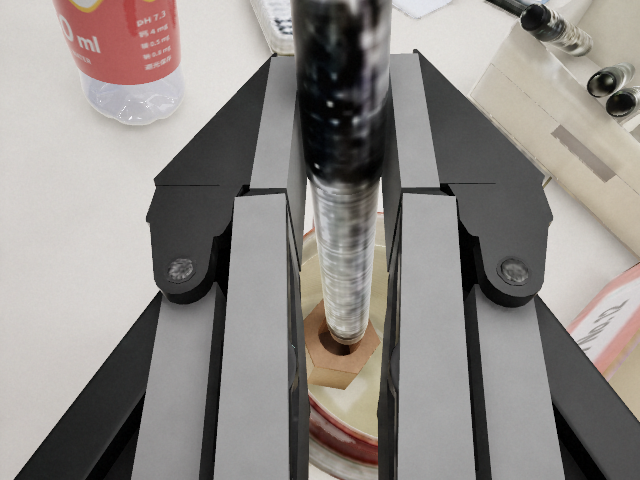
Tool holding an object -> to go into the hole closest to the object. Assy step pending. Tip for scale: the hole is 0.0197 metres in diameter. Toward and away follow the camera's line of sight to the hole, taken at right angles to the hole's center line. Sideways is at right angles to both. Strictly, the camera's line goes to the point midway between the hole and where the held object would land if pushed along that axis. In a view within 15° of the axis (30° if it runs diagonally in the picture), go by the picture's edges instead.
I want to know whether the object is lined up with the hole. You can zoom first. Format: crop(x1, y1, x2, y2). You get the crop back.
crop(310, 210, 460, 360)
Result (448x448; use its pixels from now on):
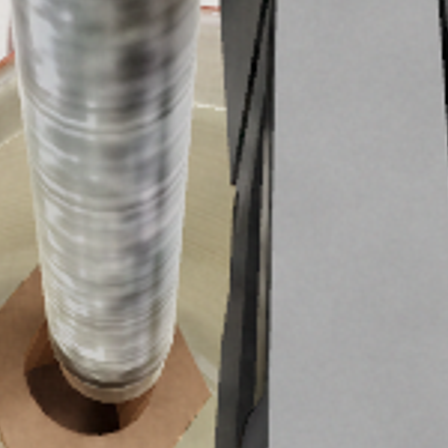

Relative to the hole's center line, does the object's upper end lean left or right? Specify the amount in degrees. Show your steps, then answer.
Leading end at (111, 354)
50 mm back along its center line: (108, 188)
If it were straight, that would be at (208, 193)
The difference has a component of 88.0 px left
At about 8.71 px/mm, that's 88.0 / 8.71 = 10.1 mm
Its upper end leans asin(10.1 / 50) = 12° that way, so its leading end points right
Answer: Left, 12°

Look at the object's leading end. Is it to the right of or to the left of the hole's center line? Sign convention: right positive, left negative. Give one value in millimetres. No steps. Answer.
+1.6

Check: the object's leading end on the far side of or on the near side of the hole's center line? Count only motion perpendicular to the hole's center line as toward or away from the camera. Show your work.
Leading end at (111, 354), hole at (89, 370)
Gap along the axis ≈ 2.0 mm
Pushed straight in, it lands at (108, 359)
Its miss has a component of 18.5 px to the far side
Scale that way ≈ 6.16 px/mm
Offset = 18.5 / 6.16 = 3.0 mm
Answer: Far side

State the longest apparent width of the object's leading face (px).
103 px

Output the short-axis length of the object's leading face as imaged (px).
96 px

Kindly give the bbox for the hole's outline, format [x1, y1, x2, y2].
[24, 308, 154, 435]

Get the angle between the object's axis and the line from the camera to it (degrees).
22°

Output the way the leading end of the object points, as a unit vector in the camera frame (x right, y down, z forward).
[0.06, 0.56, 0.83]

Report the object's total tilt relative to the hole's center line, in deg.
13°
